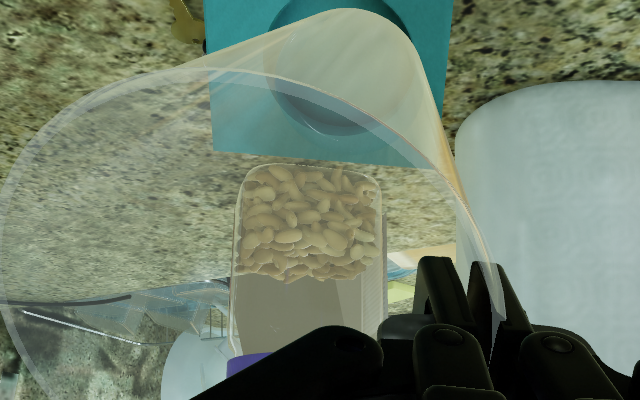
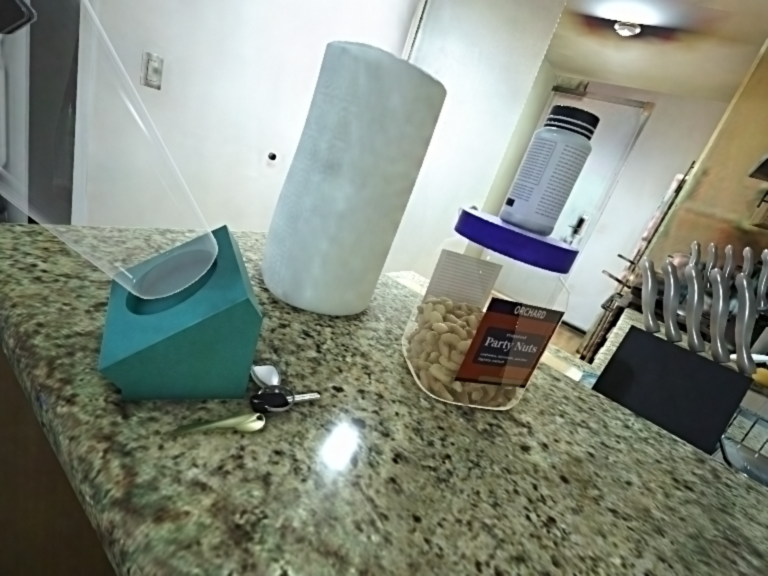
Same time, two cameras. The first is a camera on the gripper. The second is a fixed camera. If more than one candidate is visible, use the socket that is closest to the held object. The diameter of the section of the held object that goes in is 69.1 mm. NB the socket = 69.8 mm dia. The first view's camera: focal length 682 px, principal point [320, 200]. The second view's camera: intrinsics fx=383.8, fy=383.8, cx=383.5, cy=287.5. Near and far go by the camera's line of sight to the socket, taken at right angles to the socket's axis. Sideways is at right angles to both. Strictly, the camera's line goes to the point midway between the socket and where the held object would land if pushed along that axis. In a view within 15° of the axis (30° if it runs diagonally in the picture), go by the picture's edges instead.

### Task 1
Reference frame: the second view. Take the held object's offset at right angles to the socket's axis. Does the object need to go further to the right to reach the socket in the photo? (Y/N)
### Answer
N
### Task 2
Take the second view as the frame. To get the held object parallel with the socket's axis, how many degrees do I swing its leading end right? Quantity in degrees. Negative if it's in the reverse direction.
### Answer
-1
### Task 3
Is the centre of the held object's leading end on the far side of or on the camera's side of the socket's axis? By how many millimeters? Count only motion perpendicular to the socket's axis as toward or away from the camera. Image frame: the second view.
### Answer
far side, 4 mm
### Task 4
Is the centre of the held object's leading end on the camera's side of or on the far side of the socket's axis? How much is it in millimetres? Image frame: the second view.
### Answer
far side, 4 mm
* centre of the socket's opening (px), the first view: [337, 64]
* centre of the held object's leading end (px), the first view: [349, 80]
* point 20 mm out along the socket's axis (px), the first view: [330, 78]
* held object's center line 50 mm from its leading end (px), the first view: [332, 118]
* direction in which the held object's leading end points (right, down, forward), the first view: [0.17, -0.44, 0.88]
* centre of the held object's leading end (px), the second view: [178, 269]
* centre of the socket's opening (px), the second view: [172, 279]
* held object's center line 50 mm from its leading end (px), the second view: [132, 214]
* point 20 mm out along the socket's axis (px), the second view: [155, 259]
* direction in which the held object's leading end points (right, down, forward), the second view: [0.25, 0.70, 0.67]
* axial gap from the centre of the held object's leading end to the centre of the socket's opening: 2 mm
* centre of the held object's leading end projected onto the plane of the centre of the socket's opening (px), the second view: [180, 271]
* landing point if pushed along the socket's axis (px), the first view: [350, 79]
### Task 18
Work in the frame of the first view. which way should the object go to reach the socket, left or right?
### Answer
left
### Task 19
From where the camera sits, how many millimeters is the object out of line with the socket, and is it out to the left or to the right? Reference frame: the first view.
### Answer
8 mm, to the right
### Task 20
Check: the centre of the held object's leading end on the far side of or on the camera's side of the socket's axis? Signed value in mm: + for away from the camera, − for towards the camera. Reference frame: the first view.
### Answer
3
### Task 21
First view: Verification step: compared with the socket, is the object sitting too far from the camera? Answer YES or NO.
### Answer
YES
